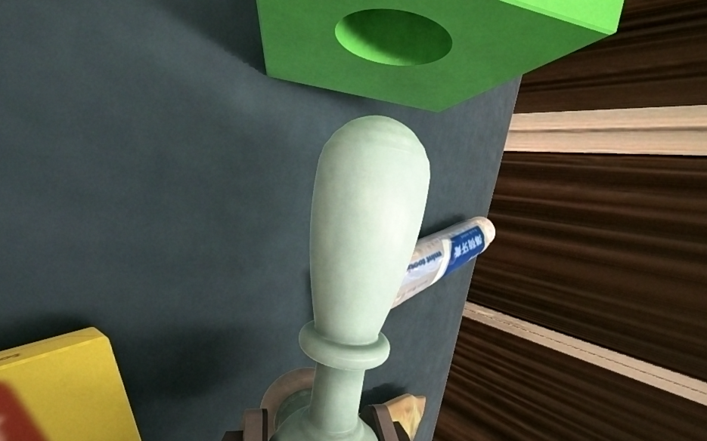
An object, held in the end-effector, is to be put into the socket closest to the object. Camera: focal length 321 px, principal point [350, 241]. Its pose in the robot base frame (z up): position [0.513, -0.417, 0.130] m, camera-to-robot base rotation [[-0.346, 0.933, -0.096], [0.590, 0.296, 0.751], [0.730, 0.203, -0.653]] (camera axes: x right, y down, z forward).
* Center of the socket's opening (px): [393, 41]
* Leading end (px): [383, 117]
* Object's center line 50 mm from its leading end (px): [353, 290]
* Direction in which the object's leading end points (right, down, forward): [0.17, -0.98, -0.10]
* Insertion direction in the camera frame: [0.14, -0.98, -0.15]
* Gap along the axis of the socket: 21.8 mm
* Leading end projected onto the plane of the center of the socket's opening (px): [395, 33]
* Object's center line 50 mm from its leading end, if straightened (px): [357, 289]

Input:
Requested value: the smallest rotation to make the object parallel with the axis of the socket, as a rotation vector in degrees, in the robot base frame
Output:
[0, 1, 3]

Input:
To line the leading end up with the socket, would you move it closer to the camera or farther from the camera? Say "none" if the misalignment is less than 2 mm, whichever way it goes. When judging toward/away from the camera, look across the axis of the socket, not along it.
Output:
Farther

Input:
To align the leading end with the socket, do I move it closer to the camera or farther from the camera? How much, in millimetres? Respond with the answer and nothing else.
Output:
Farther, 4.8 mm

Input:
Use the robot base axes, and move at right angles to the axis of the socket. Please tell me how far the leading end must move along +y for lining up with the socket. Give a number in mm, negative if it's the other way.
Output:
3.3

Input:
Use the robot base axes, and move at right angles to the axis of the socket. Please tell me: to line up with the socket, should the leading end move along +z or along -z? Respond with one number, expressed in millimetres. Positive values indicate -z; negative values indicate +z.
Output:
3.3

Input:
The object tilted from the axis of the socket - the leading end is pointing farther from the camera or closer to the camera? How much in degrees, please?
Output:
Farther, 3°

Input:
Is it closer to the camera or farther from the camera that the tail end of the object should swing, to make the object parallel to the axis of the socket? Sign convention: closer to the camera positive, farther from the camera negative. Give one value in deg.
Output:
-3

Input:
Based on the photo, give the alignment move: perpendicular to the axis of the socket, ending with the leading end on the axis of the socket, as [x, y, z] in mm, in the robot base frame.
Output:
[-1.1, 3.3, -3.3]

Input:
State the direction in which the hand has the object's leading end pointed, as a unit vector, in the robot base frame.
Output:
[-0.96, -0.27, -0.01]

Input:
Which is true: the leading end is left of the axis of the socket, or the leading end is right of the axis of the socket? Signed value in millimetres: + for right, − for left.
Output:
0.4

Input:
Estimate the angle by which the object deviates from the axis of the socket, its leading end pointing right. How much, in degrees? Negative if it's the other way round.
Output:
1
